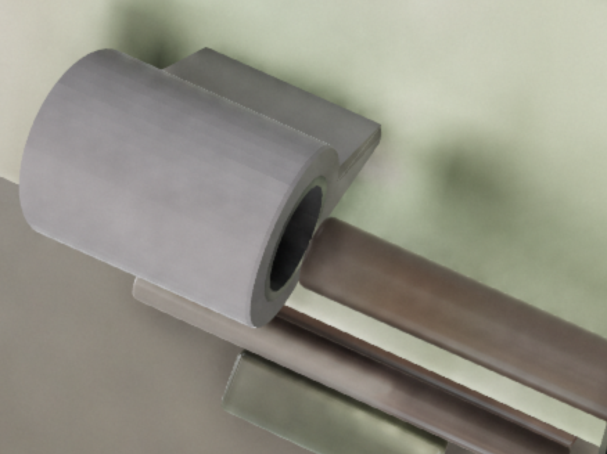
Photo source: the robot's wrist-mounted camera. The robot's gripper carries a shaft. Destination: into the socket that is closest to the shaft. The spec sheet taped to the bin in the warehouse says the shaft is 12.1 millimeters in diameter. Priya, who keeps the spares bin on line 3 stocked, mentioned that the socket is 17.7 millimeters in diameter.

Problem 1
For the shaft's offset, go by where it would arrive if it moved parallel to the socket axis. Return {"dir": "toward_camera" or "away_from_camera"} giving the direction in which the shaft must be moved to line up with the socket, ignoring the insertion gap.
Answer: {"dir": "toward_camera"}
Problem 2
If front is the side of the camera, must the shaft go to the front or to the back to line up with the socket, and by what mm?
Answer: To the front, 2.2 mm.
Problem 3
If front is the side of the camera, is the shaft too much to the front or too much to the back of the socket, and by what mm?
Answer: Too much to the back, 2.2 mm.
